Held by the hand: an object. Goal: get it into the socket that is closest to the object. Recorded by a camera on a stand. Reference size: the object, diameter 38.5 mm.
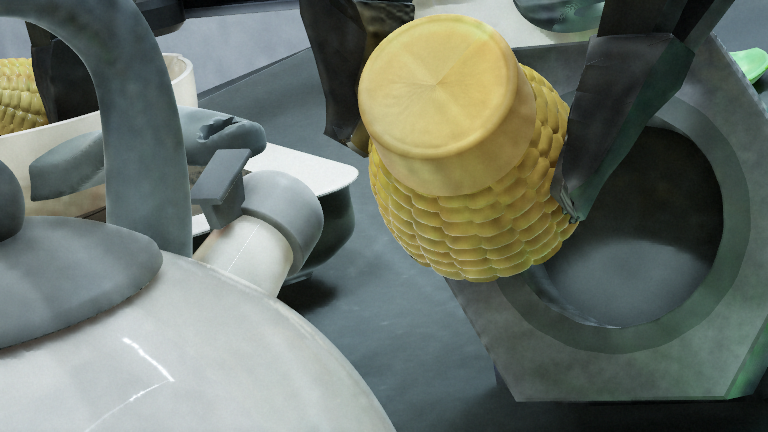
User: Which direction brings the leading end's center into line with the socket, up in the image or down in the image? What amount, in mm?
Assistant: 4.6 mm down
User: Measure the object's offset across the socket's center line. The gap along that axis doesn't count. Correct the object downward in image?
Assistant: Yes
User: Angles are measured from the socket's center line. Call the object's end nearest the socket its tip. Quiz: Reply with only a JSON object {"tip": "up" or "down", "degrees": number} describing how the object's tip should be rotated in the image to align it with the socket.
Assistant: {"tip": "up", "degrees": 18}
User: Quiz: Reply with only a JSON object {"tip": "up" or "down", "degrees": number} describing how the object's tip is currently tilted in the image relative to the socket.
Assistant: {"tip": "down", "degrees": 18}
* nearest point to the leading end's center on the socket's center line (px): (584,206)
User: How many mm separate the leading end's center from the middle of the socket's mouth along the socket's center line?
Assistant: Can't tell exactly when looking along the axis: about 12 to 43 mm. A side view would help.
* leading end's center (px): (487,184)
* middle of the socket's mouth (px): (612,217)
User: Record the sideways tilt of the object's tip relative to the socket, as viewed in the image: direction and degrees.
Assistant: Left, 4°
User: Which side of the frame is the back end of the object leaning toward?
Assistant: Right
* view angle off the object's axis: 27°
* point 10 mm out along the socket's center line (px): (600,213)
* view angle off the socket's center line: 13°
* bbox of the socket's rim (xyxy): [506, 108, 723, 328]
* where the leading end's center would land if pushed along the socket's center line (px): (521,196)
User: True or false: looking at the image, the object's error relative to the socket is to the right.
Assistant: False
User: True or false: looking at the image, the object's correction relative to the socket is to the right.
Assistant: True
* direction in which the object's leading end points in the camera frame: [0.26, 0.39, 0.88]
